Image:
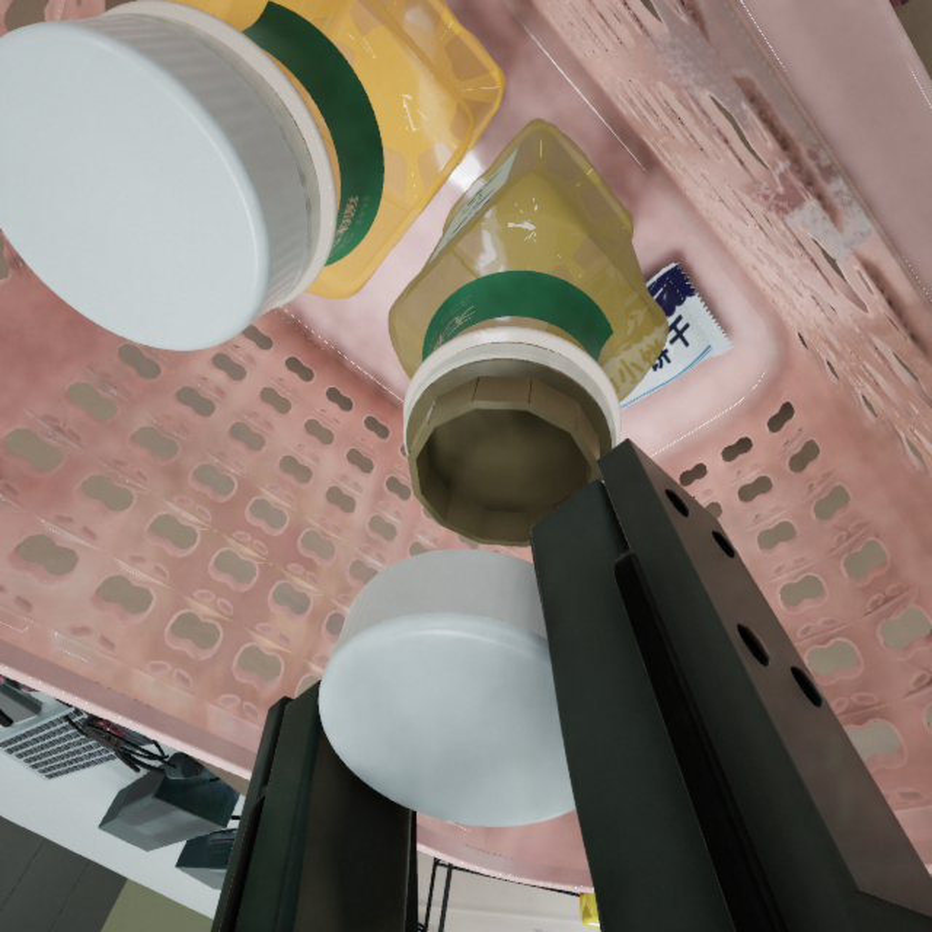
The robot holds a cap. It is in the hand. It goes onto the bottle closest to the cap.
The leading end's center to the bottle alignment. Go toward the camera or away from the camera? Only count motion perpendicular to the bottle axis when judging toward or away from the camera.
toward
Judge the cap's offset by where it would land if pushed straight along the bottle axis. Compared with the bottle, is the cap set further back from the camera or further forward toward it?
Further back
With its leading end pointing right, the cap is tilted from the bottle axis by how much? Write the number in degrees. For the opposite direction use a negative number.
1
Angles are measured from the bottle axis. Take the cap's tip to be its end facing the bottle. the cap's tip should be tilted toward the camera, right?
yes
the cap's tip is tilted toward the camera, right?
no
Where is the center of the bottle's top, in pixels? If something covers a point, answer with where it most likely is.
(501, 482)
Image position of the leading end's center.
(476, 658)
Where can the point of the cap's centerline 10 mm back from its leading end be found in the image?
(466, 719)
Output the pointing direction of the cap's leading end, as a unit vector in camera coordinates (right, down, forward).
[0.15, -0.45, 0.88]
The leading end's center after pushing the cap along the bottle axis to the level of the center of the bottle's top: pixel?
(495, 520)
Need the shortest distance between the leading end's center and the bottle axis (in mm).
9.5 mm
